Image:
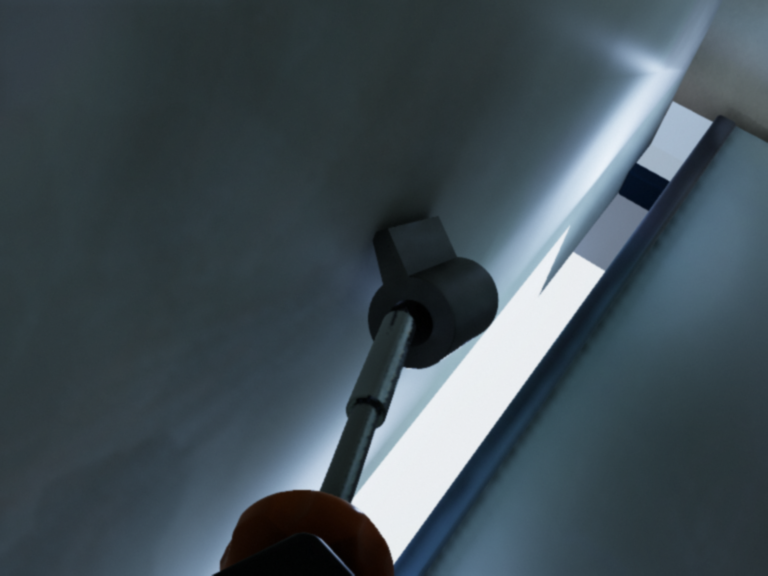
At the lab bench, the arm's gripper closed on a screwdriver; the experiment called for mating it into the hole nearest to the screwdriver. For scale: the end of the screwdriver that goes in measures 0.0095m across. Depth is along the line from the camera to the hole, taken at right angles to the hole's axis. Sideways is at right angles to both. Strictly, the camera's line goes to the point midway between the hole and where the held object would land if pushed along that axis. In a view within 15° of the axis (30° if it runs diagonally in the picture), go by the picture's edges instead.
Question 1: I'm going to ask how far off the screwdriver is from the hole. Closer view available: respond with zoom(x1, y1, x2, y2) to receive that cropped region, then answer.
zoom(350, 240, 480, 370)
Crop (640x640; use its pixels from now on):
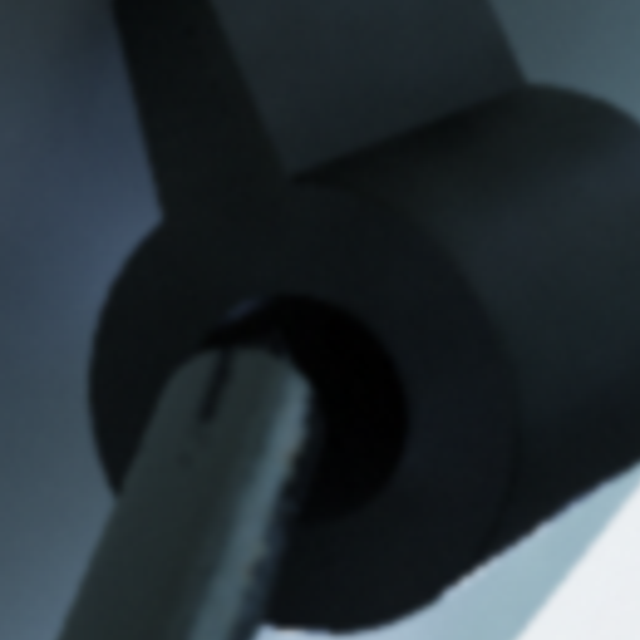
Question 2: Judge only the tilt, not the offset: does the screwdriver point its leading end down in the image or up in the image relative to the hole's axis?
Up
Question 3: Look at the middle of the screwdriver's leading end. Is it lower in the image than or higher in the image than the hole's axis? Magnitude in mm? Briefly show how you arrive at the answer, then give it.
Leading end at (273, 338), hole at (296, 410)
Gap along the axis ≈ 3.4 mm
Pushed straight in, it lands at (296, 328)
Its miss has a component of 73.4 px up in the image
Scale that way ≈ 16.93 px/mm
Offset = 73.4 / 16.93 = 4.3 mm
Answer: 4.3 mm higher
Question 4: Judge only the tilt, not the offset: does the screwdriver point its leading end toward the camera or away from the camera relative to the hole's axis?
Away
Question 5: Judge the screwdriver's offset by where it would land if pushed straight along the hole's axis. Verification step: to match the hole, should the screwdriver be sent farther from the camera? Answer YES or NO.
YES
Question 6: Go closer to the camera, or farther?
Farther.
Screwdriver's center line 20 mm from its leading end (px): (218, 491)
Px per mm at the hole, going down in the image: 16.9
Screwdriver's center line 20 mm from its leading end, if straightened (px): (126, 408)
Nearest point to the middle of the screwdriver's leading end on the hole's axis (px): (273, 421)
